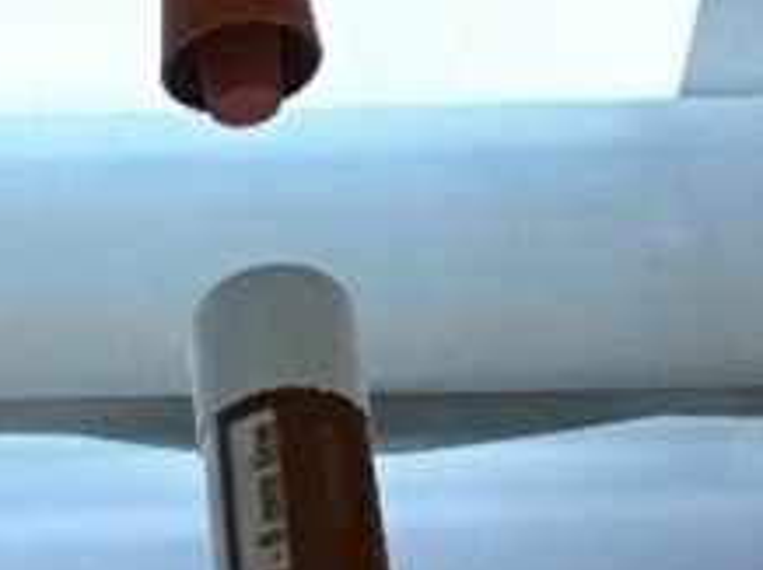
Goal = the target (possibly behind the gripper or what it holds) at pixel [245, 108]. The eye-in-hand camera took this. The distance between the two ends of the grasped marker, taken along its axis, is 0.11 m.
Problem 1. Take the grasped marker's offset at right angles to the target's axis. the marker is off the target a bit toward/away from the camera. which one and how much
toward, 3.6 mm
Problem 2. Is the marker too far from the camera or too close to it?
Too close to the camera, by 3.6 mm.
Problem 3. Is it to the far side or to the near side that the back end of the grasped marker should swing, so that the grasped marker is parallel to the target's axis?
far side
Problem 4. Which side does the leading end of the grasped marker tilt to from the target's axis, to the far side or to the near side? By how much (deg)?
far side, 14.1°
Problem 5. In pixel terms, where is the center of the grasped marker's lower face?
[270, 316]
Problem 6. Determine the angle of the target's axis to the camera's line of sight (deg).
56.7°
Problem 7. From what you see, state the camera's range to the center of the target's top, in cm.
20.9 cm
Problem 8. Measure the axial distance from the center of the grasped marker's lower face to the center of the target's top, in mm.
28.8 mm
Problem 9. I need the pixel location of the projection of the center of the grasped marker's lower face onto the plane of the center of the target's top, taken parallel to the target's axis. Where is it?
[244, 90]
